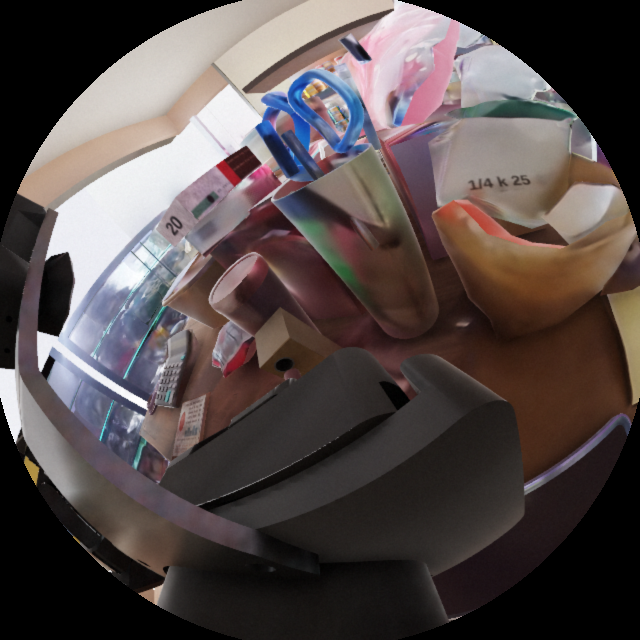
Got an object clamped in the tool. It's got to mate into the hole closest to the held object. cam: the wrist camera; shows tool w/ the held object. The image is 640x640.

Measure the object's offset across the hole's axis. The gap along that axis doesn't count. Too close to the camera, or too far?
Too close.
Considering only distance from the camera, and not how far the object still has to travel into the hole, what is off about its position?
It is too close to the camera
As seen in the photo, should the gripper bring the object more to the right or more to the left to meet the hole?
It should bring it more to the left.
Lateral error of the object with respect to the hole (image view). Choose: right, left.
Right
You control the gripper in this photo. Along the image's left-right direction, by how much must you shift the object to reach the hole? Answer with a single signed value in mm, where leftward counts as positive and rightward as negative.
+2.8 mm
